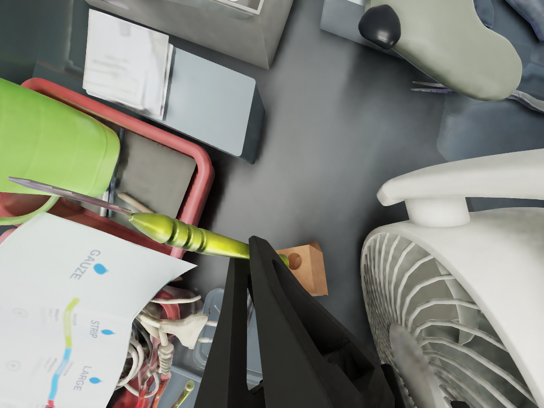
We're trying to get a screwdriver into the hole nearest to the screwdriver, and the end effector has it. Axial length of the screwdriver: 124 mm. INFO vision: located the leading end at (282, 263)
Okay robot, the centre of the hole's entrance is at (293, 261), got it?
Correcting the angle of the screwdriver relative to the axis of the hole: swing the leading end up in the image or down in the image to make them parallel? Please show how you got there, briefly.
Leading end at (282, 263)
50 mm back along its center line: (233, 250)
If it were straight, that would be at (234, 246)
The difference has a component of 3.5 px down in the image
At about 2.14 px/mm, that's 3.5 / 2.14 = 1.6 mm
Its back end leans asin(1.6 / 50) = 2° that way, so its leading end points up in the image
So: down

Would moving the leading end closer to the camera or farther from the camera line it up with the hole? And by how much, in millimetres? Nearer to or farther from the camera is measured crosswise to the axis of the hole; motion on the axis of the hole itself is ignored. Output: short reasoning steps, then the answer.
Leading end at (282, 263), hole at (293, 261)
Gap along the axis ≈ 11.5 mm
Pushed straight in, it lands at (290, 266)
Its miss has a component of 2.0 px farther from the camera
Scale that way ≈ 1.27 px/mm
Offset = 2.0 / 1.27 = 1.6 mm
So: 1.6 mm closer

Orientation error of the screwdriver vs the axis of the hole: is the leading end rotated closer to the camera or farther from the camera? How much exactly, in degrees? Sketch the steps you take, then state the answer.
If it were straight, the screwdriver would be seen about 29° from end-on
It's seen about 29° from end-on
Its back end leans 29 - 29 = 0°
So: 0 degrees
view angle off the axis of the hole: 27 degrees
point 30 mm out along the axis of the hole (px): (272, 252)
